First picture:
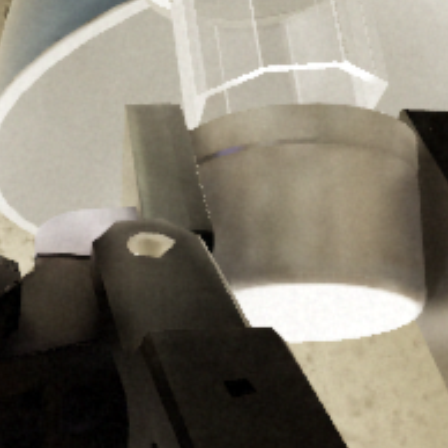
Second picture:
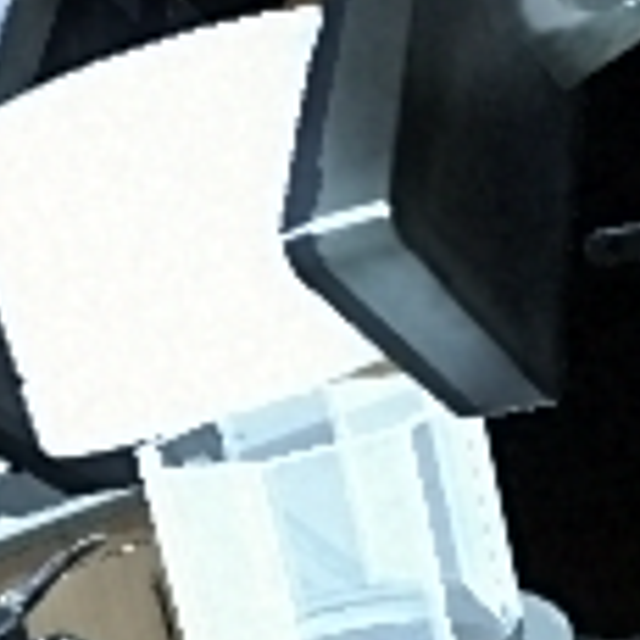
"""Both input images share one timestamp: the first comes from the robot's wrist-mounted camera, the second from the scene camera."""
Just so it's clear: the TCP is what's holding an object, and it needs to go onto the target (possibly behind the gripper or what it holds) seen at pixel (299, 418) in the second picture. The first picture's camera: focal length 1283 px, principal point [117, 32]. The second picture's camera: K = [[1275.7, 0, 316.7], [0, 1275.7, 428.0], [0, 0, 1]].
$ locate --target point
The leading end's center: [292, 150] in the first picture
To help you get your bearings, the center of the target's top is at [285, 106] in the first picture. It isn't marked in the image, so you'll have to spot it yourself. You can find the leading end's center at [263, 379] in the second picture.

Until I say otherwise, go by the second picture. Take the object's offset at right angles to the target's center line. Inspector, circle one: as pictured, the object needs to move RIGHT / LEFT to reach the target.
Right
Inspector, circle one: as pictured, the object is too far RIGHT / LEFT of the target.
Left
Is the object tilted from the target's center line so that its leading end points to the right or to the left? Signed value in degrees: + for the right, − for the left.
5
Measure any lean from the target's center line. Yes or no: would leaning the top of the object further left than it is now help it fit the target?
no
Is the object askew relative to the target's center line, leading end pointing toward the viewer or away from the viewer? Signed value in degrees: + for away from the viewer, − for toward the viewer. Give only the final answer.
-3
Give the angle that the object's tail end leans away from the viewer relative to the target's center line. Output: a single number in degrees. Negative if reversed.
3
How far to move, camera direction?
4.3 mm away from the camera.
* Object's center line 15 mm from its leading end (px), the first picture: [299, 263]
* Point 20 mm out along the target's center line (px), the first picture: [311, 258]
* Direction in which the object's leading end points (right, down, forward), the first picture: [0.00, -0.89, 0.45]
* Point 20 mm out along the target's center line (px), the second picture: [235, 151]
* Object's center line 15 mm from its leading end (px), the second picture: [195, 172]
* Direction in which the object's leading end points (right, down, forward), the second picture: [0.30, 0.94, 0.15]
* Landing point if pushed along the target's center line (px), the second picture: [277, 436]
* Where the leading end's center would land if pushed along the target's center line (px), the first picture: [287, 120]
